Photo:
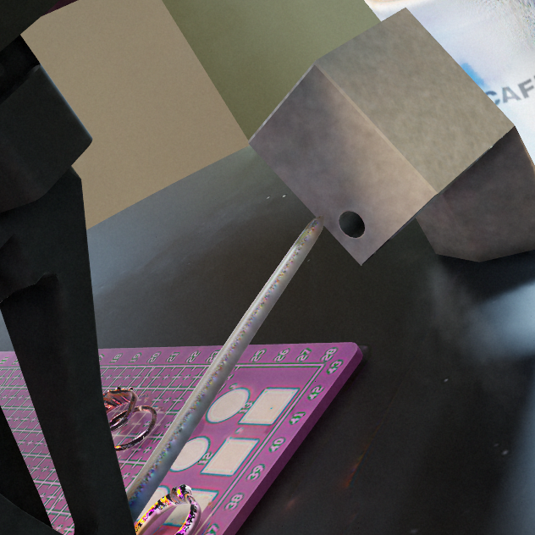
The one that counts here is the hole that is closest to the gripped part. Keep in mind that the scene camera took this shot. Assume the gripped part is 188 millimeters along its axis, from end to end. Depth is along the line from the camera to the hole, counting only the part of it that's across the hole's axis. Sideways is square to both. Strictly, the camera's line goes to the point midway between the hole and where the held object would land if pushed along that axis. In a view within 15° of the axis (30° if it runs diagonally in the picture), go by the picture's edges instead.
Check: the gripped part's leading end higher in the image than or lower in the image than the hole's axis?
higher
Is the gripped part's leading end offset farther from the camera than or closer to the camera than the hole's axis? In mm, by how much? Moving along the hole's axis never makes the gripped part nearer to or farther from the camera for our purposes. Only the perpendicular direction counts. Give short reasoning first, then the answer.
Leading end at (322, 216), hole at (351, 224)
Gap along the axis ≈ 4.8 mm
Pushed straight in, it lands at (332, 208)
Its miss has a component of 4.8 px farther from the camera
Scale that way ≈ 3.03 px/mm
Offset = 4.8 / 3.03 = 1.6 mm
Answer: 1.6 mm farther
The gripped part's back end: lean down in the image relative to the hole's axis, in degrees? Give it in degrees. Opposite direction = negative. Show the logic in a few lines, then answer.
Leading end at (322, 216)
50 mm back along its center line: (225, 355)
If it were straight, that would be at (201, 311)
The difference has a component of 49.4 px down in the image
At about 4.61 px/mm, that's 49.4 / 4.61 = 10.7 mm
Its back end leans asin(10.7 / 50) = 12° that way, so its leading end points up in the image
Answer: 12
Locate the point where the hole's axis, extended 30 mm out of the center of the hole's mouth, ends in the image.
(286, 278)
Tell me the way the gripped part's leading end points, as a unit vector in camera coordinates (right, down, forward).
[0.38, -0.62, 0.69]
